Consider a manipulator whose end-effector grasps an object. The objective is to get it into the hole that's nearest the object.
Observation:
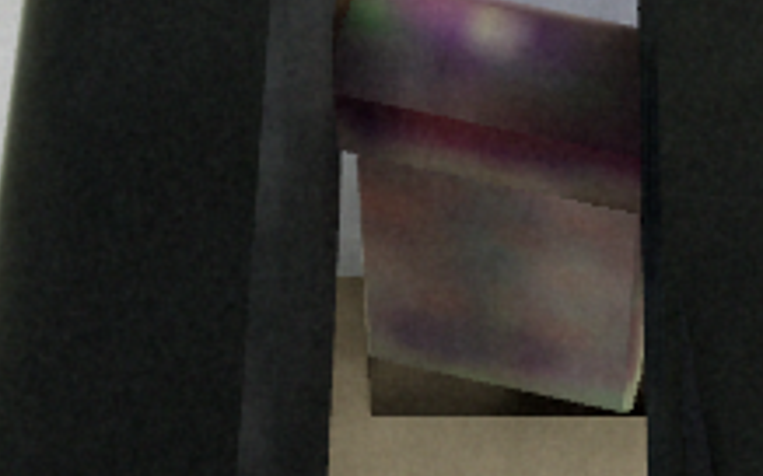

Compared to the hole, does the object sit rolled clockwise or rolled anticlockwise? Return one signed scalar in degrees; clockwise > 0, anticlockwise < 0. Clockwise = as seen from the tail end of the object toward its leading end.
14.5

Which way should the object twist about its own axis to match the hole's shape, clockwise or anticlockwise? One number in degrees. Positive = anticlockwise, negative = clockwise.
14.5

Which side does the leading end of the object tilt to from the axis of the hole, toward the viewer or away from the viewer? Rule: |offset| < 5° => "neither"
neither

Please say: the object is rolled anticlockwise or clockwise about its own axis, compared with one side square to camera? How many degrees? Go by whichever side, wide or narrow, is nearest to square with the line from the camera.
14.1° clockwise

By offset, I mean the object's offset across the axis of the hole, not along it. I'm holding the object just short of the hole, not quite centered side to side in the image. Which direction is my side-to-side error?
Leftward.

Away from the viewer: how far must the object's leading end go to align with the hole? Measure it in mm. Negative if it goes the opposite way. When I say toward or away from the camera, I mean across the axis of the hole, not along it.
0.2

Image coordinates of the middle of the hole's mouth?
(521, 374)

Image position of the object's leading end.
(503, 366)

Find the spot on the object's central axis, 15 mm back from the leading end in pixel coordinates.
(504, 134)

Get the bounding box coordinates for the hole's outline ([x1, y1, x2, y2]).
[365, 333, 677, 416]

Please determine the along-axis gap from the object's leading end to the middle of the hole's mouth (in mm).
1.0

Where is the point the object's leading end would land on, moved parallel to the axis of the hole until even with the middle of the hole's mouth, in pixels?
(502, 378)

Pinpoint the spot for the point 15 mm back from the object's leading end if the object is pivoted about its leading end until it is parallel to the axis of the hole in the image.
(510, 150)
